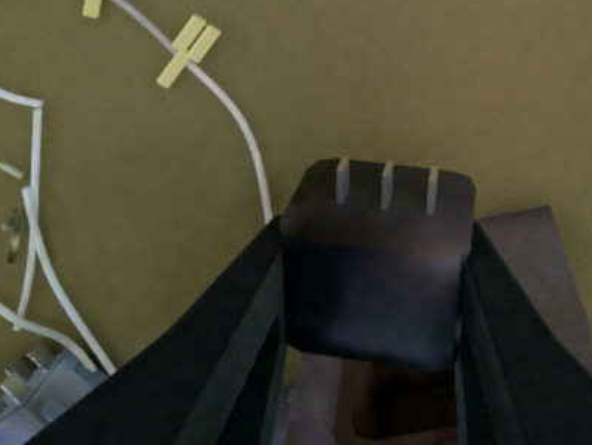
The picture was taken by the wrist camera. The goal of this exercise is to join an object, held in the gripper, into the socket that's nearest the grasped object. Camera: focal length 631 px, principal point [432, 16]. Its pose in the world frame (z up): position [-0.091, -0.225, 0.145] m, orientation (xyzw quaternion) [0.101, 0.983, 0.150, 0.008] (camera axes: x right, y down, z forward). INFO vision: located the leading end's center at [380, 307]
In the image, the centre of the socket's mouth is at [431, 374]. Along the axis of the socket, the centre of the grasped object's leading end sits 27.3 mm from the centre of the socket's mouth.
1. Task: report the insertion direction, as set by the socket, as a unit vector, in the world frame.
[0.00, 1.00, 0.00]

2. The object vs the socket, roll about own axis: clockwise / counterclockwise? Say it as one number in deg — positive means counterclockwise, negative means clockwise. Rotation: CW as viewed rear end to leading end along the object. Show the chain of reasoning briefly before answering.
Across its leading end, its midline runs from [297, 296] to [464, 319]
Matched to the socket, that would run from [294, 306] to [464, 309]
So it's rolled about 8° clockwise
So: -8

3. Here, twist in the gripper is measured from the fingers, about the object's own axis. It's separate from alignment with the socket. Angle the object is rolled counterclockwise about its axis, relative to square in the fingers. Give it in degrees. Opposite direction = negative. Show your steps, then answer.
Across its leading end, its midline runs from [297, 296] to [464, 319]
Square in the fingers, that would run from [294, 306] to [464, 309]
So it's rolled about 9° clockwise
So: -9

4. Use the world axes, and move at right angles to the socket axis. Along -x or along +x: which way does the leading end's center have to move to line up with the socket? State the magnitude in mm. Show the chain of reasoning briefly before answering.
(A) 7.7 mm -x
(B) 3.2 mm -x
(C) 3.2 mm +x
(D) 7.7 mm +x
Move right ≈ 5.7 mm, along [-0.97, 0.00, -0.23]
Move farther from the camera ≈ 10.0 mm, along [0.23, 0.00, -0.97]
x: 5.7 × -0.97 + 10.0 × 0.23 = -3.2 mm
So: B

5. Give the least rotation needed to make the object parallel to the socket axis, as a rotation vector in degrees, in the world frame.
[3, 0, 15]

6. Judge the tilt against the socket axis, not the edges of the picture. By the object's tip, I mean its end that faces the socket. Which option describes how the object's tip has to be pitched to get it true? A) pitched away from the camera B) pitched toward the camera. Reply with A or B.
B

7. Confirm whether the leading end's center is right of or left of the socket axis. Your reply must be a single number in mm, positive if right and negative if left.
-5.7

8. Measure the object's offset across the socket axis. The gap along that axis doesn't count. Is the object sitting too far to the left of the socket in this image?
Yes

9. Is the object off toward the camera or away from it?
toward

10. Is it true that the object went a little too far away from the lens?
No

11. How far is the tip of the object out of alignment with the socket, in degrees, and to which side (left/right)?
13 degrees, left

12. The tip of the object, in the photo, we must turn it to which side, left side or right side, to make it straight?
right

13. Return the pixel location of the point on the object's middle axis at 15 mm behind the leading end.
[382, 234]

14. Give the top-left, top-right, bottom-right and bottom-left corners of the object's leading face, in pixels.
[315, 253], [468, 273], [459, 375], [276, 348]

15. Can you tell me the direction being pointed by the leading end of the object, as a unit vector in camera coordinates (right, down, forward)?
[-0.05, 0.93, 0.35]

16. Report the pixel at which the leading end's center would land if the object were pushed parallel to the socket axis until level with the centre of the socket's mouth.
[414, 429]

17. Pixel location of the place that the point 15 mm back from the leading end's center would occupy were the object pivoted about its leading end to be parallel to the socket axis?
[358, 232]
